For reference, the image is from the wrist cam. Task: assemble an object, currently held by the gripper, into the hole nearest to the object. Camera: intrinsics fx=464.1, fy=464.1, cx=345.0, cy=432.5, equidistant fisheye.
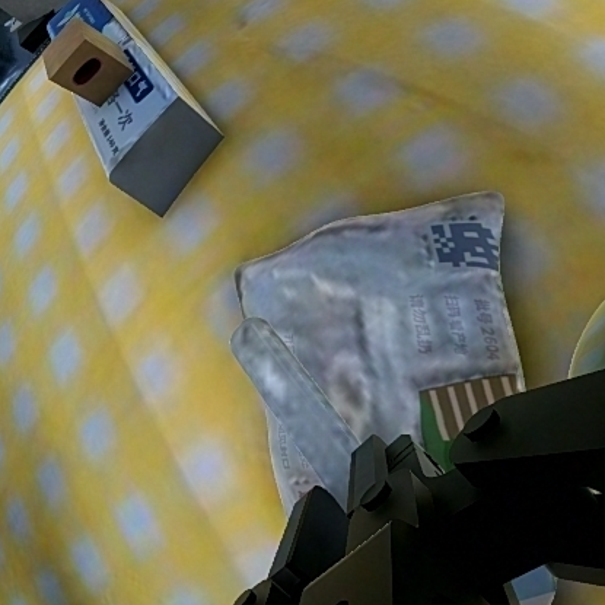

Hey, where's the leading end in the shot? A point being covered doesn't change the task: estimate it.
(241, 324)
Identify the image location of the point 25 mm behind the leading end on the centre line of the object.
(282, 385)
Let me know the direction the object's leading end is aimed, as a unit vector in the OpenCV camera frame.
[-0.55, -0.77, 0.31]
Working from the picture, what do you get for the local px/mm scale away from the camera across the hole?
1.5
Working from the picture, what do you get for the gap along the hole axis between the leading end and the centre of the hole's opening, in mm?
172
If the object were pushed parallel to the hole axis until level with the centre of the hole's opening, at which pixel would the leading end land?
(107, 63)
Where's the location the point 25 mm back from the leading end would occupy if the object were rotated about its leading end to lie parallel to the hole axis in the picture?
(279, 394)
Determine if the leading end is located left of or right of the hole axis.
right
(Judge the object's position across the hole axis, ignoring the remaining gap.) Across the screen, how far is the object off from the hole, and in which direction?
11 mm to the right
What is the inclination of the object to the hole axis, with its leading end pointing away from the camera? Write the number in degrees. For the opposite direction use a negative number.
12
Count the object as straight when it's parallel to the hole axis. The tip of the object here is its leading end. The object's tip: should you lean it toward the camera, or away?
toward
